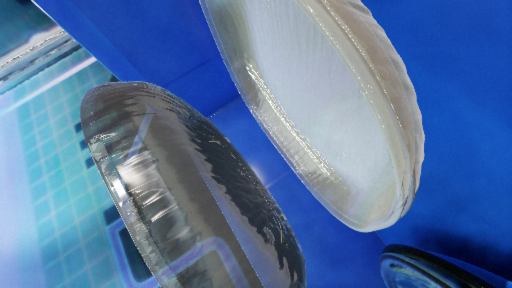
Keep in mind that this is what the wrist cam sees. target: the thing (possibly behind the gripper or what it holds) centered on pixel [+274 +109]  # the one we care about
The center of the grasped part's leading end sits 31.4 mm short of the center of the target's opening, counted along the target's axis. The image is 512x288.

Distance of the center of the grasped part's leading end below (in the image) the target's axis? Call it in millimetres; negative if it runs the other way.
19.3
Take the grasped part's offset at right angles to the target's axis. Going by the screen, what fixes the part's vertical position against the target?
Bring it higher
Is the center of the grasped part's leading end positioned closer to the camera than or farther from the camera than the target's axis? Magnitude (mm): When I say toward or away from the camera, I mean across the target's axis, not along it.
farther, 11.0 mm
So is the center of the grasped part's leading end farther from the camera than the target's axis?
yes
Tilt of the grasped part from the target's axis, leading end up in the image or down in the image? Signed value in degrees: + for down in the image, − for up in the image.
-5.0
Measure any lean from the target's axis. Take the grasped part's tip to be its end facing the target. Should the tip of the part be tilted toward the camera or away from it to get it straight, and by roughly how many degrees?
Away from the camera, 7.5°
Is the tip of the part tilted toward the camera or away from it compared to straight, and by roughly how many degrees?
Toward the camera, 7.5°
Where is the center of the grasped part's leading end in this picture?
[243, 171]
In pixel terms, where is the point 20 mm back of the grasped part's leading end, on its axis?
[216, 193]
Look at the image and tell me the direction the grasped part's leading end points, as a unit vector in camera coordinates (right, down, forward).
[0.78, -0.62, -0.05]
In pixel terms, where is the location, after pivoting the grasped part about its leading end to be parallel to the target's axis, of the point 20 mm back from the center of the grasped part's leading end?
[213, 192]
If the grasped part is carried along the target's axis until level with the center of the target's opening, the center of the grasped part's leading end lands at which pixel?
[289, 141]
